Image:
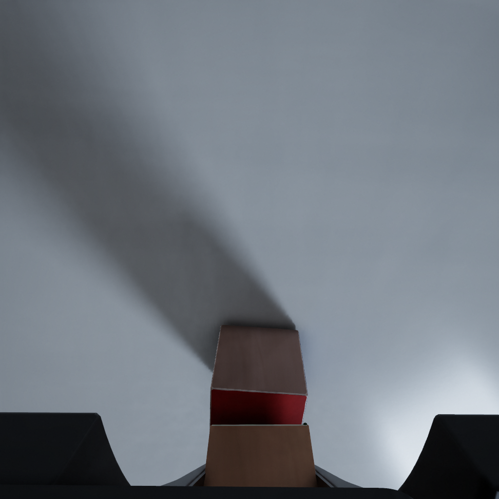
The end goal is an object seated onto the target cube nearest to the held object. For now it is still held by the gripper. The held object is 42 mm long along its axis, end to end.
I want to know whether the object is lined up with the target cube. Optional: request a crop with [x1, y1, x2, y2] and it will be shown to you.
[160, 289, 370, 499]
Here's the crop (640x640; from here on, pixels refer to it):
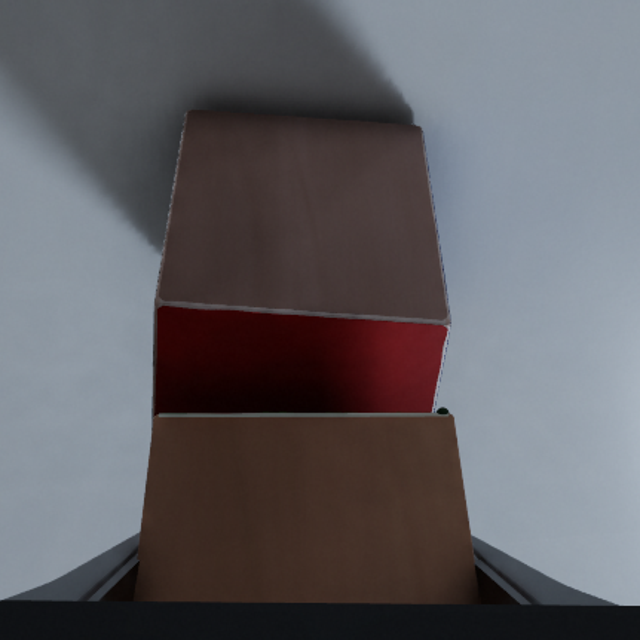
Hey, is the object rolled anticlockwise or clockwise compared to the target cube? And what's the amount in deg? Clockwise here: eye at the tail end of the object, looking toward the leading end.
Anticlockwise, 4.8°
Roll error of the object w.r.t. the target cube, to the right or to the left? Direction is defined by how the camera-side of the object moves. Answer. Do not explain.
Left
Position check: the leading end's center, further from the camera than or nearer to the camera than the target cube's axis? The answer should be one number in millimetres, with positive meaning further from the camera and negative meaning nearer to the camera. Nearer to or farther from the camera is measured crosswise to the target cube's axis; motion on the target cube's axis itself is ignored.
5.8
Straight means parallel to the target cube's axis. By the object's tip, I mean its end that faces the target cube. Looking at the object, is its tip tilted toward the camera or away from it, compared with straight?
toward
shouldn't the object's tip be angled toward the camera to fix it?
no
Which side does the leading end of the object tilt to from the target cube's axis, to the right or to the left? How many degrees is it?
Left, 1.0°
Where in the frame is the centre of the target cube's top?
x=292, y=413
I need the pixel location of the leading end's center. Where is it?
x=304, y=491
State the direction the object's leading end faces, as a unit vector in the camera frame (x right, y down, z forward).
[0.01, -0.50, 0.87]
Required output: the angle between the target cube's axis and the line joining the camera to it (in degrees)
53.1°
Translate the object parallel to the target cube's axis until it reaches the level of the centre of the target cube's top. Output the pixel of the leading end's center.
x=304, y=441
